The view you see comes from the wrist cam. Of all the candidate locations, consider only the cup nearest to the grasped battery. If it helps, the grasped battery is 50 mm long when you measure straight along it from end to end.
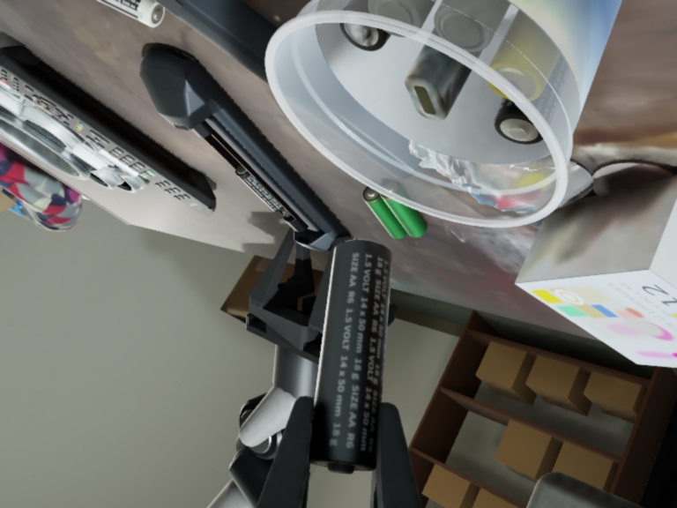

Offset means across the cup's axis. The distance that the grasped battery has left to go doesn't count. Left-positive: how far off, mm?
-4.2 mm
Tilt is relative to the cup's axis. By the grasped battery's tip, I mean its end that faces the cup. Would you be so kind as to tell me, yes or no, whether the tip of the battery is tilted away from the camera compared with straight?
Yes
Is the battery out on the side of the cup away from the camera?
No
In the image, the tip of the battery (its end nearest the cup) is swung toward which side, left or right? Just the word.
left
